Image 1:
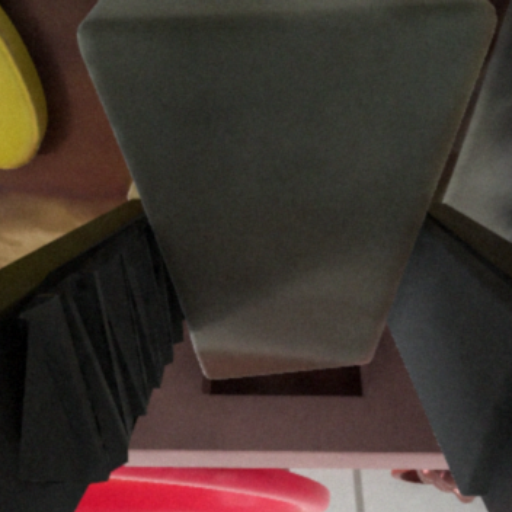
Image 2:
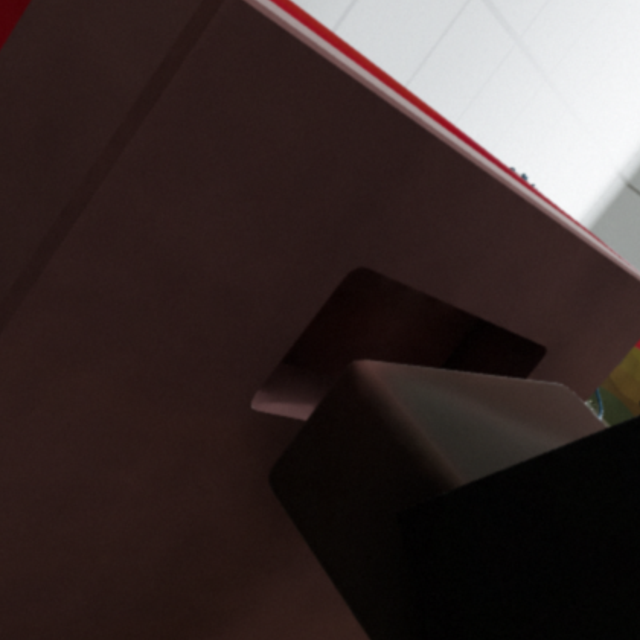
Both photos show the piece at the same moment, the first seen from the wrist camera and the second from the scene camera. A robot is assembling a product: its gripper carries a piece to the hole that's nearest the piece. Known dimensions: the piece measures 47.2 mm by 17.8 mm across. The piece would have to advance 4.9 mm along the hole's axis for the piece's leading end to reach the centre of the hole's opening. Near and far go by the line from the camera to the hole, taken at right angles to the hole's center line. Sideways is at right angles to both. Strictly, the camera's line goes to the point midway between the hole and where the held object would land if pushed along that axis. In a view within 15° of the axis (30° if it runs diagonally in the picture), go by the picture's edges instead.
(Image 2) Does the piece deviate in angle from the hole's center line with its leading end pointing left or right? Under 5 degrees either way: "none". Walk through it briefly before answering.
Leading end at (429, 420)
10 mm back along its center line: (479, 481)
If it were straight, that would be at (482, 477)
The difference has a component of 4.4 px left
At about 8.68 px/mm, that's 4.4 / 8.68 = 0.5 mm
Its tail end leans asin(0.5 / 10) = 3° that way, so its leading end points right
Final answer: none
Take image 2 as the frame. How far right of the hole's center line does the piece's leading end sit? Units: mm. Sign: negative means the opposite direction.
-3.0
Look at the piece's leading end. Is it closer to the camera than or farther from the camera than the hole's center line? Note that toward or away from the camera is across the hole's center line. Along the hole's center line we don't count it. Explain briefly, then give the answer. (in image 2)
Image 2: leading end at (429, 420), hole at (420, 374)
Image 1: leading end at (286, 346), hole at (286, 363)
Let g be the gap along the axis, d the offset away from image 2's camera, and s the offset to the right in image 2
s ≈ -3.0 mm
In image 2 it looks 4.7 mm out along the axis: 0.88 g + 0.48 d + 0.01 s = 4.7
In image 1 it looks 0.1 mm across the axis (right is positive): -0.95 d - 0.32 s = 0.1
Solving: g = 4.9 mm, d = 0.9 mm
Final answer: farther
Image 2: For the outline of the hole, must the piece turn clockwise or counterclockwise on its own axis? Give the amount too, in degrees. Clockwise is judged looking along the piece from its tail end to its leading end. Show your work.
Across its leading end, its midline runs from (387, 471) to (472, 366)
Matched to the hole, that would run from (382, 470) to (476, 367)
So it's rolled about 7° counterclockwise
Final answer: clockwise, 7 degrees
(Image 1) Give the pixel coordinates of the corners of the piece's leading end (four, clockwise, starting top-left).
(207, 328), (356, 315), (370, 366), (205, 382)
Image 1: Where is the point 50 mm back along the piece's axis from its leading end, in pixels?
(285, 211)
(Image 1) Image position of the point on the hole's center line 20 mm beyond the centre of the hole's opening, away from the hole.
(285, 330)
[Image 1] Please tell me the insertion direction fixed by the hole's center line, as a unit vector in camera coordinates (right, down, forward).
[-0.01, 0.59, 0.81]
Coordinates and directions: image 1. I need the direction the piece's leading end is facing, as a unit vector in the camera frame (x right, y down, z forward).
[-0.02, 0.63, 0.78]
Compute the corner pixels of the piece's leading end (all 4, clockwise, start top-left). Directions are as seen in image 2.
(346, 347), (565, 379), (487, 470), (255, 471)
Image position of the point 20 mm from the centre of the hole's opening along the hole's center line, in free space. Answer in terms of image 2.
(529, 489)
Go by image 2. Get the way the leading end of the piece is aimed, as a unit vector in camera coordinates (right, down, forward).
[-0.53, -0.64, 0.56]
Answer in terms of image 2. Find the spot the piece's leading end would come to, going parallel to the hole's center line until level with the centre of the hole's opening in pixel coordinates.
(404, 393)
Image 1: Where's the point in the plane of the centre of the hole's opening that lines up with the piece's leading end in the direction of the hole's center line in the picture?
(286, 354)
